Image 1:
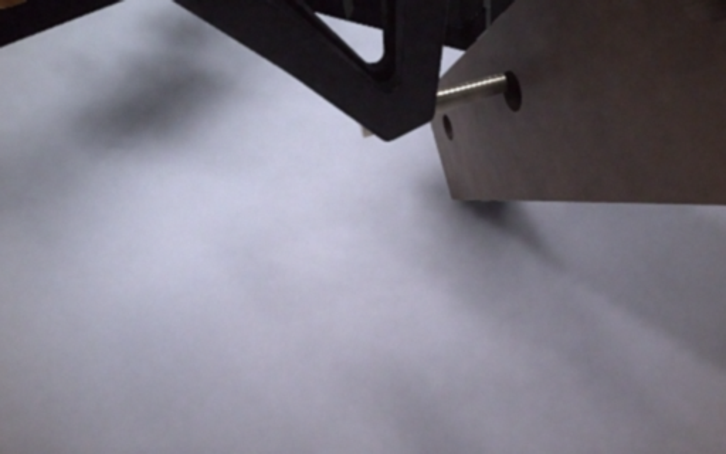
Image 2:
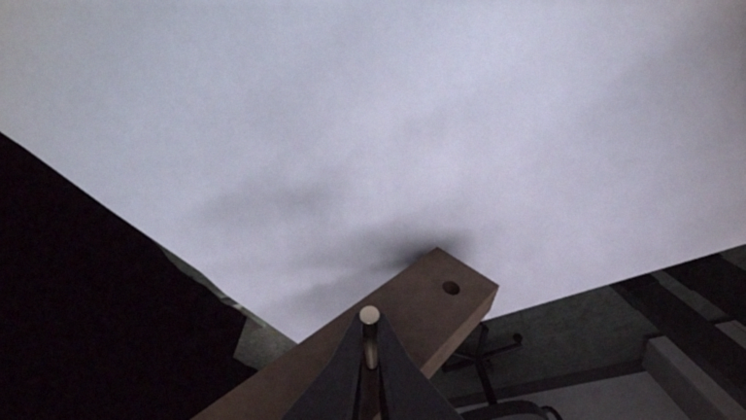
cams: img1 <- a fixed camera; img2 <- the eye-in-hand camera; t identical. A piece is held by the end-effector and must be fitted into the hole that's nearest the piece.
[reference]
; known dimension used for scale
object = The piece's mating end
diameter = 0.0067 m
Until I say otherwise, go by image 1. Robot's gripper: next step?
Move the piece 3.0 mm down in the image. Then guide it straight in.

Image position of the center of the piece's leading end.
(503, 82)

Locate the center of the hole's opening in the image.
(511, 91)

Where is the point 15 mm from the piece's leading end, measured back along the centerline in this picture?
(450, 97)

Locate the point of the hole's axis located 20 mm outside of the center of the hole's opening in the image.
(442, 111)

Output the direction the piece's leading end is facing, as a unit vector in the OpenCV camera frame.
[0.96, -0.28, 0.04]

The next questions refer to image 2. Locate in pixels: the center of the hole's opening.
(371, 358)

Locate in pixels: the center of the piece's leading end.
(371, 363)

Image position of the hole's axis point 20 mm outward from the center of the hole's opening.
(369, 337)

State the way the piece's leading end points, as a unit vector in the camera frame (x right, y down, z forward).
[0.02, 0.84, 0.54]

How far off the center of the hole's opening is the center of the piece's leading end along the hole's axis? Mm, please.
2.3 mm

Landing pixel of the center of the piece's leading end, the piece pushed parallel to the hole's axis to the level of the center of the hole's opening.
(372, 365)

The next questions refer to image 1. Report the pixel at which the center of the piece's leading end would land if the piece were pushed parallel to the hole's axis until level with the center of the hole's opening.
(511, 79)

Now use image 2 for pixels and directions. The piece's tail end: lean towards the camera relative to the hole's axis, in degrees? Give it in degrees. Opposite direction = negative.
0
